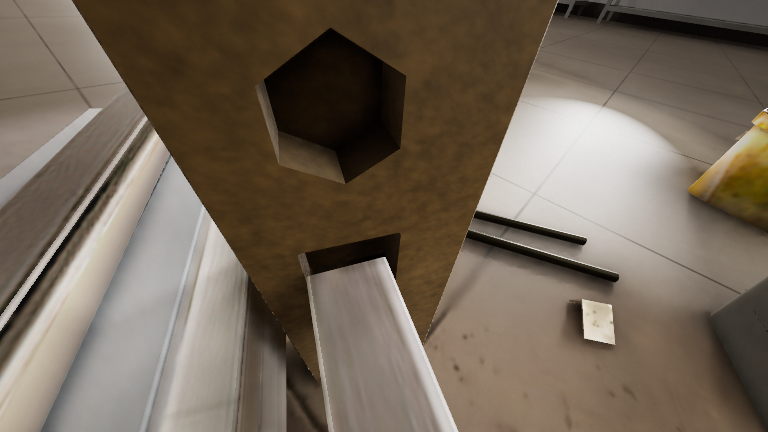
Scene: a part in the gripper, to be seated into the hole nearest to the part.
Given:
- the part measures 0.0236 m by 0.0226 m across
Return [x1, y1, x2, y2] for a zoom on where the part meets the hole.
[270, 192, 510, 432]
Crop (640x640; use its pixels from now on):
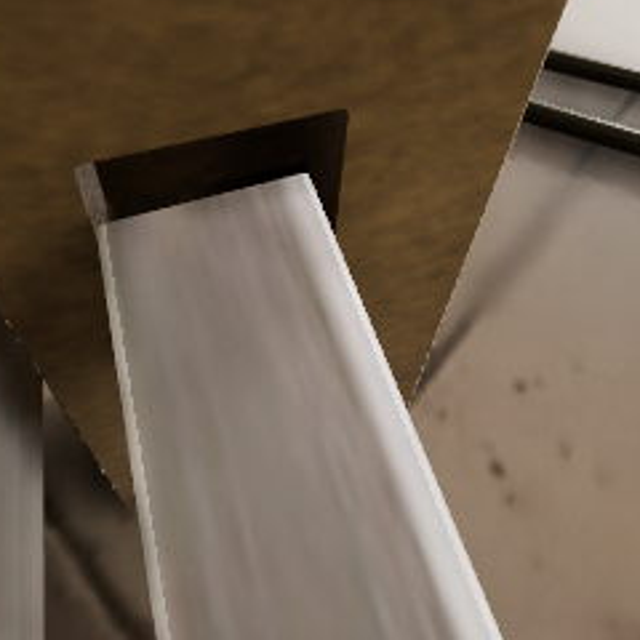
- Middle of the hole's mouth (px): (224, 210)
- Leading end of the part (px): (212, 251)
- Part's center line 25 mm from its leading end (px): (273, 475)
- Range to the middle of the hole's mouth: 8.3 cm
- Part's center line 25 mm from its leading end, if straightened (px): (264, 479)
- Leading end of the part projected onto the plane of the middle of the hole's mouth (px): (208, 238)
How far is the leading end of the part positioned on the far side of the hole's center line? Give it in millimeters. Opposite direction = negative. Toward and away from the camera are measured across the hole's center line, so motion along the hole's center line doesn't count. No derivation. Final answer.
5.1
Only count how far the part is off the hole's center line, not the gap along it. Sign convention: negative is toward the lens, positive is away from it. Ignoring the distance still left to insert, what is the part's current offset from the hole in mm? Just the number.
5.1
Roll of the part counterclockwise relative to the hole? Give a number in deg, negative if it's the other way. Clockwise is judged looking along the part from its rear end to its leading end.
-1
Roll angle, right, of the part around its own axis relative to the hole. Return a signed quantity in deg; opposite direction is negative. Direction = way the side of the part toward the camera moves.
1
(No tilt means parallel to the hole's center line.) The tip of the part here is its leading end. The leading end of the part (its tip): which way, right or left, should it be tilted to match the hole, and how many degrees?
Right, 2°
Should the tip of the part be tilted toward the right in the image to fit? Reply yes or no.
yes
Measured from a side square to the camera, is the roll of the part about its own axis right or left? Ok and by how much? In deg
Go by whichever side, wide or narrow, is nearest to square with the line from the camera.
Right, 5°
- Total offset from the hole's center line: 5.7 mm
